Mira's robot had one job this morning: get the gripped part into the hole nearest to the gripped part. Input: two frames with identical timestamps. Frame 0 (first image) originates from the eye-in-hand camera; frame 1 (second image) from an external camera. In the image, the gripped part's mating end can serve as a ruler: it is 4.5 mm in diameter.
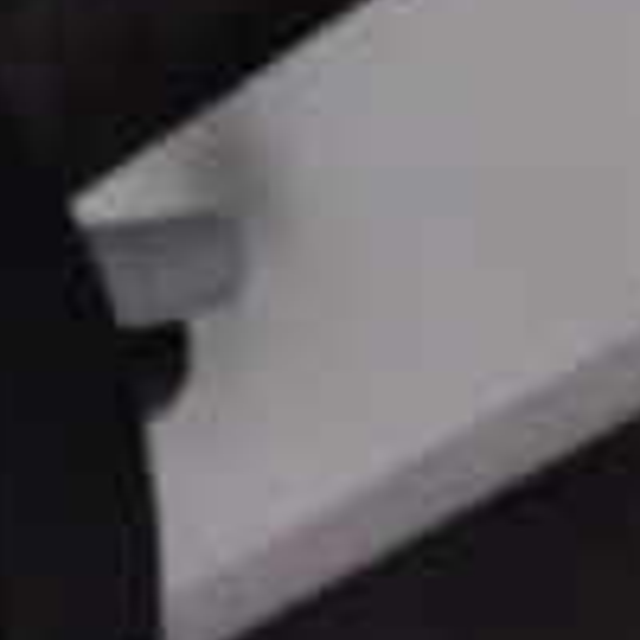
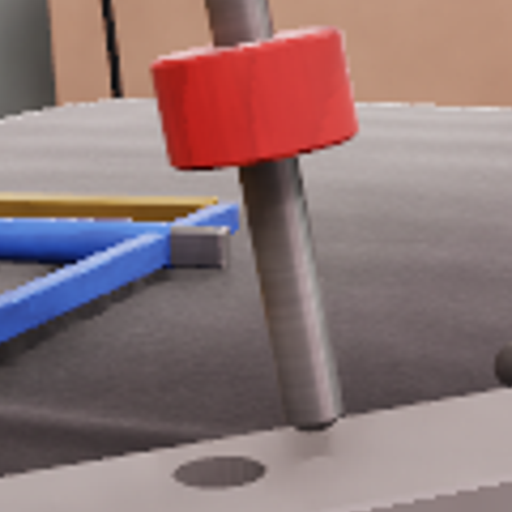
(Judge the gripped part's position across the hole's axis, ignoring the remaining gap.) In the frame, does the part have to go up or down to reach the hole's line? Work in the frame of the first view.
It has to go down in the frame.
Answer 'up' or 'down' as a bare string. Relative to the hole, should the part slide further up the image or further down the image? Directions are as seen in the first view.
down
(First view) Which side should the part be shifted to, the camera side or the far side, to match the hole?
The far side, 7.6 mm.
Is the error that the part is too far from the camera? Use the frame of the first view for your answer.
No
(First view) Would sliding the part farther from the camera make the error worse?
No
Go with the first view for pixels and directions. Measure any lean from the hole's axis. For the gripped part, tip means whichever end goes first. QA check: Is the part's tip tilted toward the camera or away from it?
The tip is tilted 7° toward the camera.
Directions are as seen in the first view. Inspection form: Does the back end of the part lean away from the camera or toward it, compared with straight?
The back end leans 7° away from the camera.
